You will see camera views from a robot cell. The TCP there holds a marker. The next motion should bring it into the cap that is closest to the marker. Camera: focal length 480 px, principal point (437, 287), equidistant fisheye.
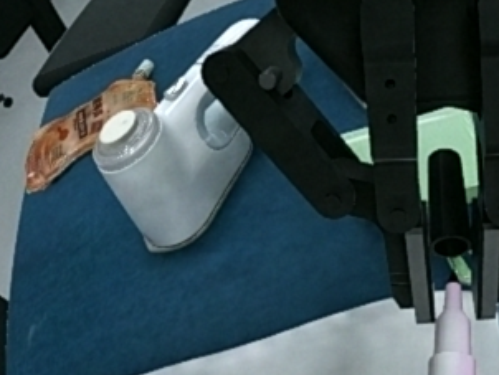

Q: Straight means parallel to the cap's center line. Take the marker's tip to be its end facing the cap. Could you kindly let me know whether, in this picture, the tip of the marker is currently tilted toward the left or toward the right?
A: The tip is tilted toward the right.
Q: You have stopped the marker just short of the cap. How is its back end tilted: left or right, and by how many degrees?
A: Left, 4°
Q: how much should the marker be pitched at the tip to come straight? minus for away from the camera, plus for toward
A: +7°
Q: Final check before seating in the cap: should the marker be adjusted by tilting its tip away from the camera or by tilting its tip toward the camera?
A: It should be adjusted by tilting its tip 7° toward the camera.
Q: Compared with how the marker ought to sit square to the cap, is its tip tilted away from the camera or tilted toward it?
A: Away from the camera
